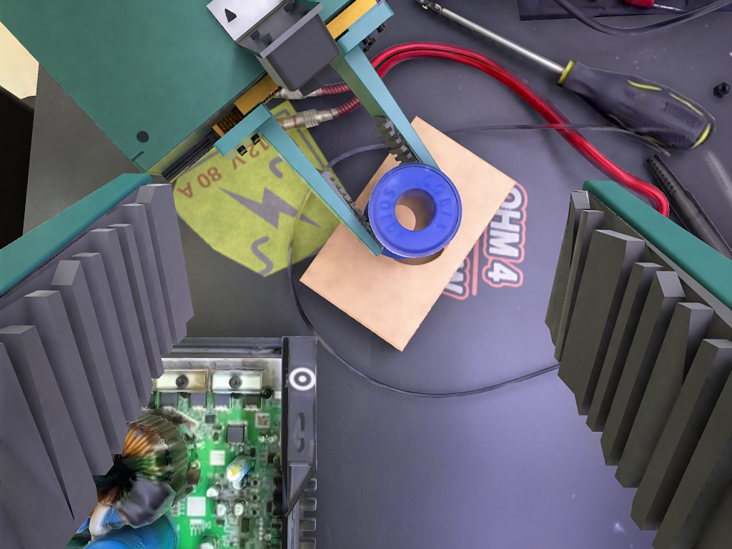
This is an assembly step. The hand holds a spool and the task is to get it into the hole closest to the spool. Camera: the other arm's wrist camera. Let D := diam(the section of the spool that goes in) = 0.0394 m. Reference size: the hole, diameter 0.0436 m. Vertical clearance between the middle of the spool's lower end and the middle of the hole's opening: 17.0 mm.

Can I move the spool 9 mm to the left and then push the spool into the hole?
No. That move goes the wrong way. Swing the spool's top 4° to the left and 8° toward the top of the picture, pivoting on its leading end. Move the spool 9 mm to the right. Then push it straight in.
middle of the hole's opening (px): [414, 226]
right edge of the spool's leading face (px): [437, 221]
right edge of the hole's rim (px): [453, 226]
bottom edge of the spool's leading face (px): [399, 258]
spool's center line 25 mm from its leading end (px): [406, 216]
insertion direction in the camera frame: [0.00, 0.11, 0.99]
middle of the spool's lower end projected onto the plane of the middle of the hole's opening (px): [397, 227]
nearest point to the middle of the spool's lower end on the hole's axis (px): [417, 219]
